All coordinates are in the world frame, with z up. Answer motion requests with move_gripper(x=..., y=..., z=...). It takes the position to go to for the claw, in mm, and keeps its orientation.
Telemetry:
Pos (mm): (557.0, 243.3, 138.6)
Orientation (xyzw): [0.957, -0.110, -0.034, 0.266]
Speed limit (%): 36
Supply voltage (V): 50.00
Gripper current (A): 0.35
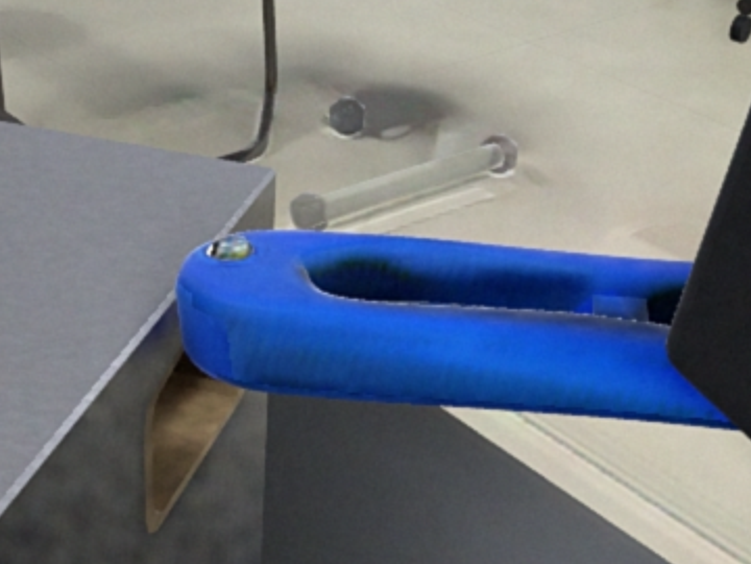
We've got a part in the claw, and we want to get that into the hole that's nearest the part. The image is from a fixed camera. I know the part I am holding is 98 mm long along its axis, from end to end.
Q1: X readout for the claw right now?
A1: 557.0
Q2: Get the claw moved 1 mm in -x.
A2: move_gripper(x=556.0, y=243.3, z=138.6)
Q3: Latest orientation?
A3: [0.957, -0.110, -0.034, 0.266]
